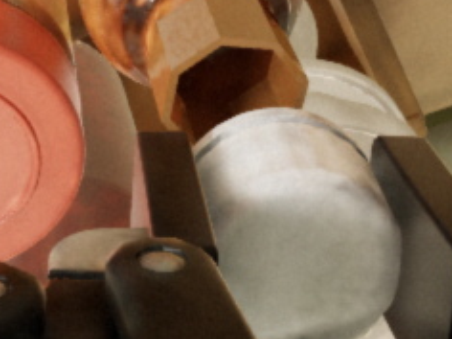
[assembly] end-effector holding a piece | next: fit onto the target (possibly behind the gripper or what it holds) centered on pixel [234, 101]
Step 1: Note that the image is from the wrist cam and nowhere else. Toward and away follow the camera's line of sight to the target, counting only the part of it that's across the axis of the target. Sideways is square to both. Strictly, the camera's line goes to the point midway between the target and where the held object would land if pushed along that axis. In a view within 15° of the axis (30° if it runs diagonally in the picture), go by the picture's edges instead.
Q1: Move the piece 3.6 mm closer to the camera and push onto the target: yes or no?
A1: No. Swing the piece's tail end 12 degrees farther from the camera, pivoting on its leading end. Then make that move, and guide it straight on.
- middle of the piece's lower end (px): (272, 202)
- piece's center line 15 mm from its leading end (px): (291, 250)
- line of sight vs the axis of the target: 34 degrees
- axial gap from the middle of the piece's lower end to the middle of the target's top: 22.7 mm
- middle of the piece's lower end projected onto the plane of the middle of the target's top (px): (241, 118)
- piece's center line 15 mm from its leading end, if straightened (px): (297, 268)
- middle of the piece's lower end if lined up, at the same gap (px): (266, 183)
